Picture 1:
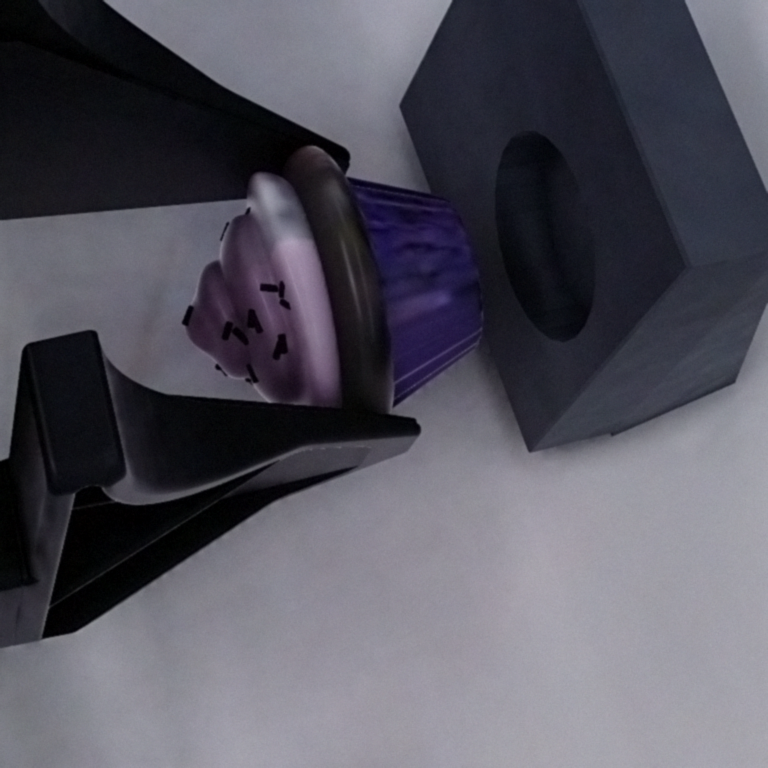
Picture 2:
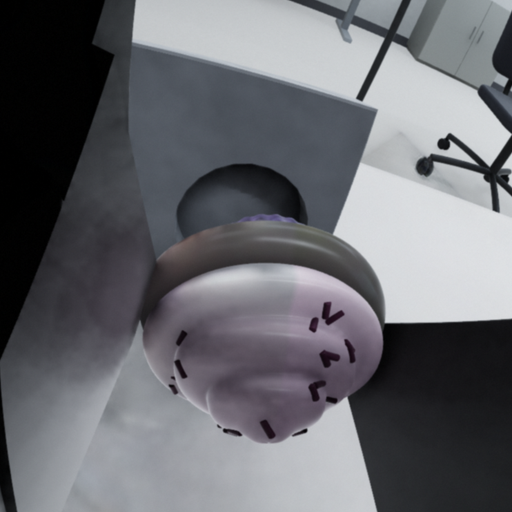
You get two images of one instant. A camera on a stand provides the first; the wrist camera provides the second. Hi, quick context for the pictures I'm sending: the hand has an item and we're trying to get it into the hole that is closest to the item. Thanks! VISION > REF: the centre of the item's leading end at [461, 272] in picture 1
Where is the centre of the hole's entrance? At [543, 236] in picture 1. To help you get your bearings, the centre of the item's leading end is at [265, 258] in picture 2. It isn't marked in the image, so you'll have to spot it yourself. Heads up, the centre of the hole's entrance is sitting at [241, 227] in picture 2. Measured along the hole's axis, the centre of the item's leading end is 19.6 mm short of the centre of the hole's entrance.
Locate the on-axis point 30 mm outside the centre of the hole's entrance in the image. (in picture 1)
[400, 266]

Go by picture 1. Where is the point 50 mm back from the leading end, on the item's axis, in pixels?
[201, 327]

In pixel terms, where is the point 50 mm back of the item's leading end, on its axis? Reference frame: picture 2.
[268, 428]

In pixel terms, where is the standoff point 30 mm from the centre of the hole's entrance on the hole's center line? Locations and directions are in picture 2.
[251, 282]

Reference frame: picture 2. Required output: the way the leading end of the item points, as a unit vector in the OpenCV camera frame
[0.07, -0.43, 0.90]

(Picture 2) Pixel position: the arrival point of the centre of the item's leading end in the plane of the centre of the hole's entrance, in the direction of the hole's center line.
[257, 225]

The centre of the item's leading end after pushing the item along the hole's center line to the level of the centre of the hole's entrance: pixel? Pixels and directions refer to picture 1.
[554, 252]

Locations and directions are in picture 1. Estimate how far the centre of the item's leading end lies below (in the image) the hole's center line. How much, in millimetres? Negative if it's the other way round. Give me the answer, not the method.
3.4

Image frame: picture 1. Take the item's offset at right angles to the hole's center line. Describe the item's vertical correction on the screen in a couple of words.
Move it up

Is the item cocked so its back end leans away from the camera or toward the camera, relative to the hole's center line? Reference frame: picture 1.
away

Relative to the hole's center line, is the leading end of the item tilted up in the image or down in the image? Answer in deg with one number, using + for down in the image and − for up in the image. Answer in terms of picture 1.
0

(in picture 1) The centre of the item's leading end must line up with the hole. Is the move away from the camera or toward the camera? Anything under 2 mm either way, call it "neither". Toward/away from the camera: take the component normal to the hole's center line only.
away

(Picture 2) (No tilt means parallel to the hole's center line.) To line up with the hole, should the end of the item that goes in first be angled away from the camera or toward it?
away

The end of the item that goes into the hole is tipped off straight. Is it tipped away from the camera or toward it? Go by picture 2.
toward
